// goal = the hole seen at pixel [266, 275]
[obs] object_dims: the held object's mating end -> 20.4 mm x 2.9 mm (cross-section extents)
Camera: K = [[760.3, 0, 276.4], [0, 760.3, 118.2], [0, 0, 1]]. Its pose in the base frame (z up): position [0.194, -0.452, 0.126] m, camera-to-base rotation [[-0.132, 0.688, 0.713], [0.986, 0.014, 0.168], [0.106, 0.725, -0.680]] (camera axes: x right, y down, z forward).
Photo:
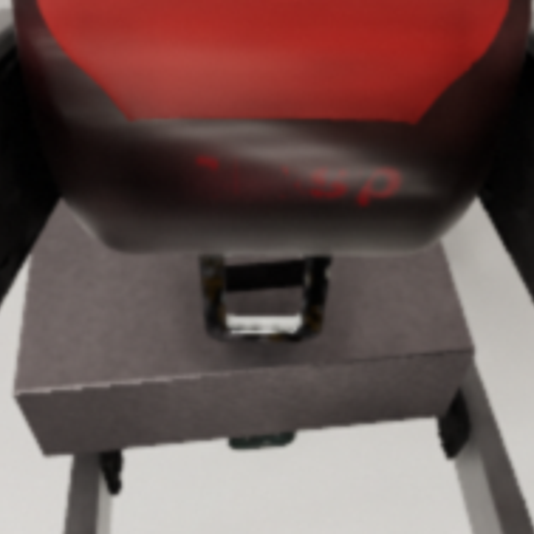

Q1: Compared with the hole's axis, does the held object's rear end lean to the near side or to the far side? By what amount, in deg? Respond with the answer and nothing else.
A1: 0°

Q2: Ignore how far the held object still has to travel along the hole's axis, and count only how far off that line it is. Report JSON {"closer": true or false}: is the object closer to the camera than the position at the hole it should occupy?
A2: {"closer": true}

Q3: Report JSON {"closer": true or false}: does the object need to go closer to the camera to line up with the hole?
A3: {"closer": false}
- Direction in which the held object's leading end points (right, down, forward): [-0.03, 0.68, 0.73]

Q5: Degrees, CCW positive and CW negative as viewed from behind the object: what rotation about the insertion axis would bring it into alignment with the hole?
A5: 6°

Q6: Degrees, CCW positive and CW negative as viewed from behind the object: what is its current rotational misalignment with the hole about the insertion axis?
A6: -6°

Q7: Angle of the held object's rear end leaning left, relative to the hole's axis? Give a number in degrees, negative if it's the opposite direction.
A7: 1

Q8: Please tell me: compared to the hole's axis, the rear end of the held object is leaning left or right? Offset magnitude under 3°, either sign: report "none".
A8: none
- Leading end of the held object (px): (263, 336)
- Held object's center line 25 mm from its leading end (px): (265, 260)

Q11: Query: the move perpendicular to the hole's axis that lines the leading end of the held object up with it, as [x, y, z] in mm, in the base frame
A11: [-0.2, 2.0, -14.4]
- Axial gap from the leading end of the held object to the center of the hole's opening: 3 mm
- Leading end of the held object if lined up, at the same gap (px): (266, 266)

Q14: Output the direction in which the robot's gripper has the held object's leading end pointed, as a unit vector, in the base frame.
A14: [0.99, 0.11, -0.01]
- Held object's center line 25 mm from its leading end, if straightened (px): (266, 259)
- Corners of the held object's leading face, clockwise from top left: (212, 328), (314, 329), (314, 344), (211, 343)
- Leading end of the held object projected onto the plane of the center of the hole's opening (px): (263, 344)

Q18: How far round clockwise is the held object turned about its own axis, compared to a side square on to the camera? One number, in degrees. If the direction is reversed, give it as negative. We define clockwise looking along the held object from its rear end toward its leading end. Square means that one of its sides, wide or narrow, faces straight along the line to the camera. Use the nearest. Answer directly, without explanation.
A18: -1

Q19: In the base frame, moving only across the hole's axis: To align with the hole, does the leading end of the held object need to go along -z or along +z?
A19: -z
